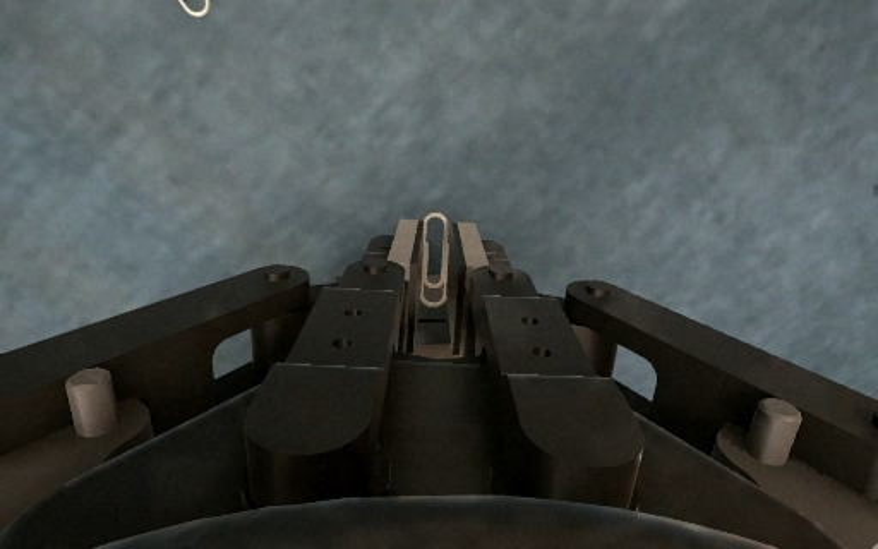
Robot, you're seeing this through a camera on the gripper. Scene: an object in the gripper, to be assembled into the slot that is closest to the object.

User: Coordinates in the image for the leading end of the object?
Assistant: [432, 306]

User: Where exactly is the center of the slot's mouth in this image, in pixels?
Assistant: [431, 320]

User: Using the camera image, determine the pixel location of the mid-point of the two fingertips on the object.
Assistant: [435, 263]

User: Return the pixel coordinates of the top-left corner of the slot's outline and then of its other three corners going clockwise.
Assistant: [415, 319], [446, 318], [447, 321], [416, 322]

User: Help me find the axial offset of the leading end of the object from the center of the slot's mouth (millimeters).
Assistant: 3

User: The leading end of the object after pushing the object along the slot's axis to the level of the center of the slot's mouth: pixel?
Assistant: [432, 314]

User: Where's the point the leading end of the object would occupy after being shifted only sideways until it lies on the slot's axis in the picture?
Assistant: [432, 312]

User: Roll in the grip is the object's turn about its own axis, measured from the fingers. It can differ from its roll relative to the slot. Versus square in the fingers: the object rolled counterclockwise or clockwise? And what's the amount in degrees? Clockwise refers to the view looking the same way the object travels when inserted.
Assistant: Can't tell exactly from this view: somewhere between 15 degrees clockwise and 15 degrees counterclockwise. A closer look or another angle would help.

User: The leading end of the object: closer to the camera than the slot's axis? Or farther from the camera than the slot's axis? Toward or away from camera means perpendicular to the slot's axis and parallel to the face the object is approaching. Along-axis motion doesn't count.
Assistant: Farther

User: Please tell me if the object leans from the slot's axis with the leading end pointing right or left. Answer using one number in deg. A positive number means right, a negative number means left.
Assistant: 0

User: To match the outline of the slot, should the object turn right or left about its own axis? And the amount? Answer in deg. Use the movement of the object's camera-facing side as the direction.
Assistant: Unclear from this view: somewhere between 6 degrees right and 35 degrees right. A closer look or another angle would help.

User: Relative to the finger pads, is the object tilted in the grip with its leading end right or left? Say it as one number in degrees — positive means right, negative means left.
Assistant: 0
